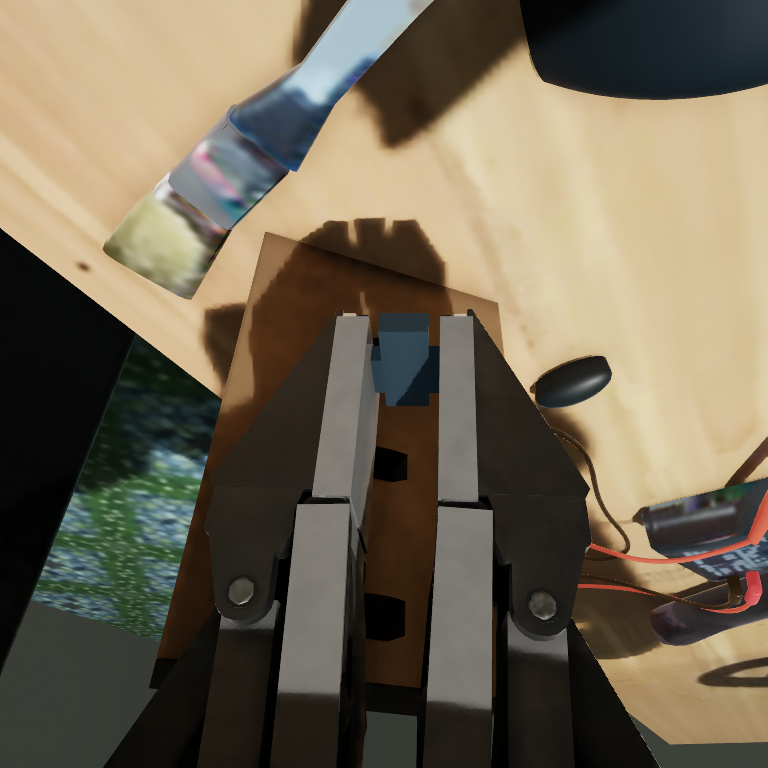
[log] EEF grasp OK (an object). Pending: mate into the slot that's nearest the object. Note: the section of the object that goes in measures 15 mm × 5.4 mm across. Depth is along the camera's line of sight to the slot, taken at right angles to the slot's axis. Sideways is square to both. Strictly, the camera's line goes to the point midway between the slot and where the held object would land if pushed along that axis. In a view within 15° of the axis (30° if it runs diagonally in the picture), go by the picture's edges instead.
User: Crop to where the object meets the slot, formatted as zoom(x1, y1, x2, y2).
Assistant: zoom(250, 270, 520, 540)
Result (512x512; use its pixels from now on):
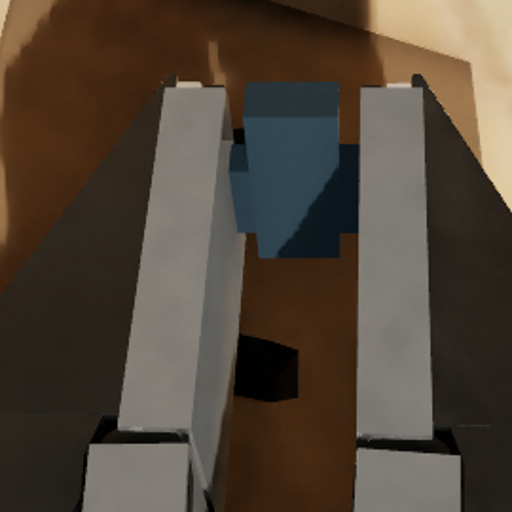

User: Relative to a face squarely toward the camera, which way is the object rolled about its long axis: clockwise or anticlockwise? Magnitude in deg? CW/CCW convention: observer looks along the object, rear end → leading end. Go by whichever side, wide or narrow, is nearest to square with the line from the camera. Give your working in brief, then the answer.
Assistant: Across its leading end, its midline runs from [260, 239] to [339, 239]
Square to the camera, that would run from [260, 241] to [339, 237]
So it's rolled about 4° clockwise
Answer: 4° clockwise

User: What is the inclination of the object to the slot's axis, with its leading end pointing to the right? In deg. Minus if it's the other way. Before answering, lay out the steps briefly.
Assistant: Leading end at [299, 239]
20 mm back along its center line: [293, 122]
If it were straight, that would be at [375, 128]
The difference has a component of 71.0 px to the left
At about 10.1 px/mm, that's 71.0 / 10.1 = 7.0 mm
Its rear end leans asin(7.0 / 20) = 20° that way, so its leading end points to the right
Answer: 20

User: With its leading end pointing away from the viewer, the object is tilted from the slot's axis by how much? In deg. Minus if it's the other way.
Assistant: 13
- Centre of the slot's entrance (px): [231, 362]
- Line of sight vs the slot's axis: 35°
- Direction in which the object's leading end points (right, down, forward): [0.07, 0.59, 0.80]
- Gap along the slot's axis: 28.3 mm
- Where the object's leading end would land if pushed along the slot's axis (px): [219, 357]
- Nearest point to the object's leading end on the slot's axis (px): [314, 245]
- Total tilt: 24°
